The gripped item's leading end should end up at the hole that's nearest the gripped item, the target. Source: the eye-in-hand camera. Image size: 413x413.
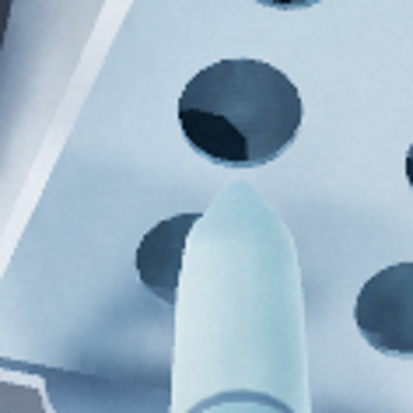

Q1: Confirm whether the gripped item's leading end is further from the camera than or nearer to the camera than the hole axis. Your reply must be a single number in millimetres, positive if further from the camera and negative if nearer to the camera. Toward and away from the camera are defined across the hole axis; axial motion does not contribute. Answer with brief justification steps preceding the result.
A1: Leading end at [239, 190], hole at [240, 113]
Gap along the axis ≈ 11.1 mm
Pushed straight in, it lands at [240, 129]
Its miss has a component of 15.6 px further from the camera
Scale that way ≈ 9.45 px/mm
Offset = 15.6 / 9.45 = 1.7 mm
=> 1.7
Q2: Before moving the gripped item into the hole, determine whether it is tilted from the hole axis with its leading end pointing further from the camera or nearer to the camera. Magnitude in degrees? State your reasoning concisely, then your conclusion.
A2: If it were straight, the gripped item would be seen about 31° from end-on
It's seen about 22° from end-on
Its tail end leans 31 - 22 = 9° nearer to the camera, so its leading end points further from the camera
=> Further, 9 degrees
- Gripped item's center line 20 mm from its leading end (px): [239, 282]
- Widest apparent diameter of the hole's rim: 127 px
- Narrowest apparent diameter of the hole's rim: 110 px
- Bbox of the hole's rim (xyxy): [176, 57, 303, 167]
